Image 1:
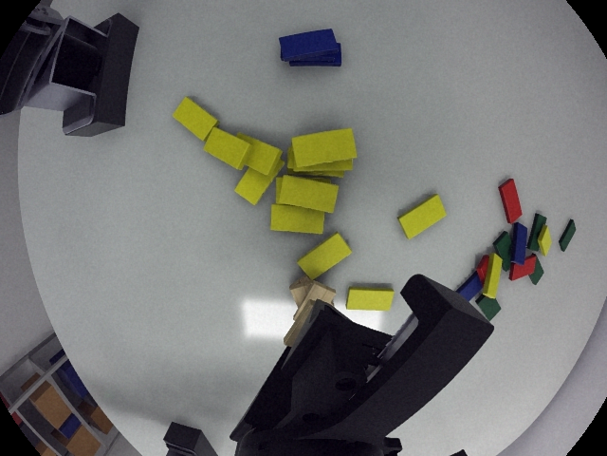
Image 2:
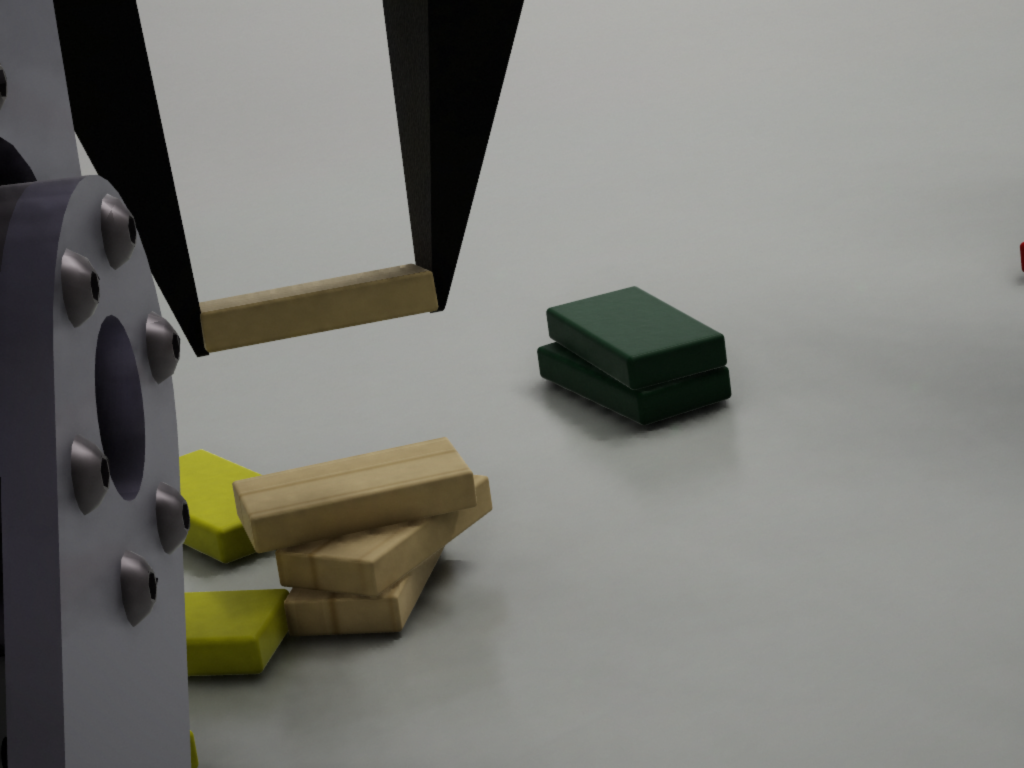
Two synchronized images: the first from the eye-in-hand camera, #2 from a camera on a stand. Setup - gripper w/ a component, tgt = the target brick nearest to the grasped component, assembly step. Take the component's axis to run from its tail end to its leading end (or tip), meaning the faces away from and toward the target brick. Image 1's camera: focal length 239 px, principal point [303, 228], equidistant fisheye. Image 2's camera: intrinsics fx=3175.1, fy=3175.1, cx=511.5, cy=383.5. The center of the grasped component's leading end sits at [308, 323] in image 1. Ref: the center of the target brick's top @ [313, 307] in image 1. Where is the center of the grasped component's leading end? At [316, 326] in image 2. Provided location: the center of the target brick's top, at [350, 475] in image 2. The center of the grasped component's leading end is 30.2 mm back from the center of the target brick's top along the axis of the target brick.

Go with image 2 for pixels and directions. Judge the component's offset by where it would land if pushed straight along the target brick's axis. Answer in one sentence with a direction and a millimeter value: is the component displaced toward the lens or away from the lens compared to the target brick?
It is displaced 6.4 mm toward the lens.
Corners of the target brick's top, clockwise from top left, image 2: [229, 480], [447, 434], [474, 471], [249, 519]
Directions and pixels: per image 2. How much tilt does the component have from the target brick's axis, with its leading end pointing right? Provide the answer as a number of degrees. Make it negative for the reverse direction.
+1
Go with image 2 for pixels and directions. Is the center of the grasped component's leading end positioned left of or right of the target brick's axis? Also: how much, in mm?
Left, 1.8 mm
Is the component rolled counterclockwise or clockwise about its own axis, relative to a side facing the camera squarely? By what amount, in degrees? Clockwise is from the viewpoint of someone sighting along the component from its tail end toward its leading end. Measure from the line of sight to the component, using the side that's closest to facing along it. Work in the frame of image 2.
Counterclockwise, 6 degrees
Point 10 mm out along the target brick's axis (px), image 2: [342, 422]
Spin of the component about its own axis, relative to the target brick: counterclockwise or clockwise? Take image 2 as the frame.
Clockwise
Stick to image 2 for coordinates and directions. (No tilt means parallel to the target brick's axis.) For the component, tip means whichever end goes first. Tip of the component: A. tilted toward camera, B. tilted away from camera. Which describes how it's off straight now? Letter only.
A
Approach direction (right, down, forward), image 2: [0.13, 0.94, 0.33]
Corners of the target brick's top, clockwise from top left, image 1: [313, 283], [336, 293], [313, 329], [292, 320]
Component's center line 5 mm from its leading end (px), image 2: [311, 298]
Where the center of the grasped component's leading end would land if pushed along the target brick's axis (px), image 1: [308, 302]
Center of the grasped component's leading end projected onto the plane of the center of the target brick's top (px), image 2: [342, 490]
